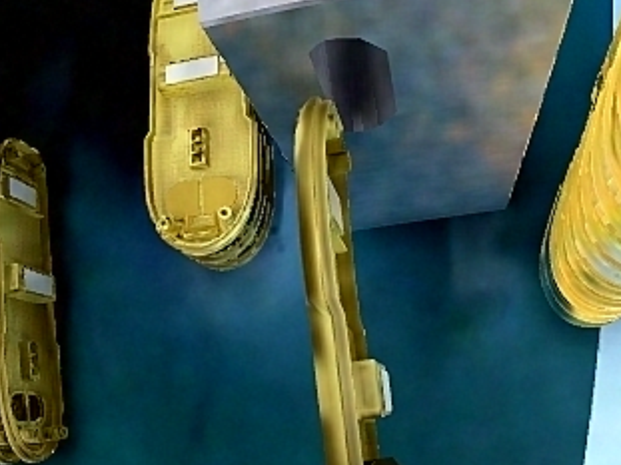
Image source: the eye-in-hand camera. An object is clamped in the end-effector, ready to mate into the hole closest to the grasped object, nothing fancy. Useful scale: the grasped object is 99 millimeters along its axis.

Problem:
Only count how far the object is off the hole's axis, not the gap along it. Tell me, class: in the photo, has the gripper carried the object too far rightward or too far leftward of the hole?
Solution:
It has carried it too far leftward.
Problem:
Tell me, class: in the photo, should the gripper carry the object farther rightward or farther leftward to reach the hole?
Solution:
It should carry it farther rightward.
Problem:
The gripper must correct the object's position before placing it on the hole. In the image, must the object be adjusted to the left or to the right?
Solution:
To the right
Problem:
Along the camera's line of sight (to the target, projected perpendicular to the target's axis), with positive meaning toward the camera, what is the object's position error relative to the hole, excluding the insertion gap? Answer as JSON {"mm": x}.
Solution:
{"mm": -1.7}
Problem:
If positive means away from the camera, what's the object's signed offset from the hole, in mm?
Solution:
+1.7 mm
